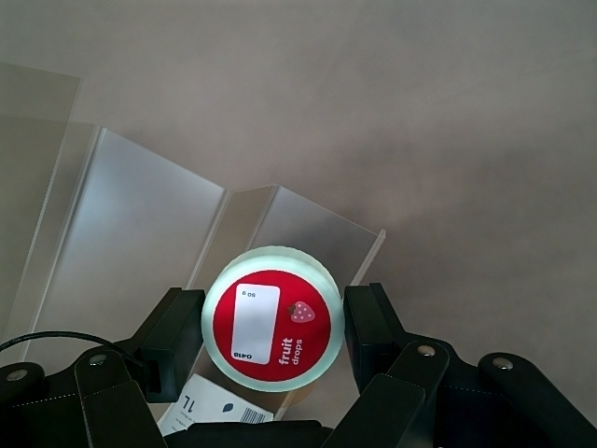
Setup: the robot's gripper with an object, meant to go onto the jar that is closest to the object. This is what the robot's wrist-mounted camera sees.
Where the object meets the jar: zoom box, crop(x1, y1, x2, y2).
crop(110, 78, 480, 448)
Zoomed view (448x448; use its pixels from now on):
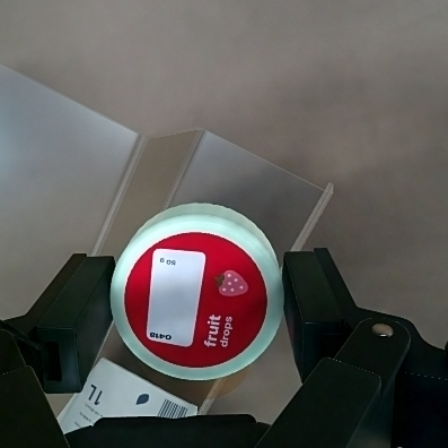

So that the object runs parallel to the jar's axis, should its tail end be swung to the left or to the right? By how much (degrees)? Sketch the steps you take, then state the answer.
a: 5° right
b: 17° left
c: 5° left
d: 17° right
Leading end at (200, 280)
10 mm back along its center line: (198, 292)
If it were straight, that would be at (194, 294)
The difference has a component of 2.8 px to the right
At about 3.06 px/mm, that's 2.8 / 3.06 = 0.9 mm
Its tail end leans asin(0.9 / 10) = 5° that way, so its leading end points to the left
Answer: c

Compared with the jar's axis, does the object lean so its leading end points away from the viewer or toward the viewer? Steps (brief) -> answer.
Leading end at (200, 280)
10 mm back along its center line: (198, 292)
If it were straight, that would be at (194, 294)
The difference has a component of 3.1 px toward the viewer
At about 2.75 px/mm, that's 3.1 / 2.75 = 1.1 mm
Its tail end leans asin(1.1 / 10) = 6° that way, so its leading end points away from the viewer
Answer: Away

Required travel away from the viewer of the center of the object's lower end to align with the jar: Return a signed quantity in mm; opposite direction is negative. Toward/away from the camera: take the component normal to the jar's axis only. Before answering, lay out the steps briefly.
Leading end at (200, 280), jar at (192, 346)
Gap along the axis ≈ 9.5 mm
Pushed straight on, it lands at (205, 269)
Its miss has a component of 76.9 px toward the viewer
Scale that way ≈ 2.38 px/mm
Offset = 76.9 / 2.38 = 32.3 mm
Answer: 32.3
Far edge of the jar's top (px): (173, 395)
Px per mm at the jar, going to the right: 2.6
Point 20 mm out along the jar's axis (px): (180, 380)
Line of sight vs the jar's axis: 35°
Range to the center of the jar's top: 19.5 cm
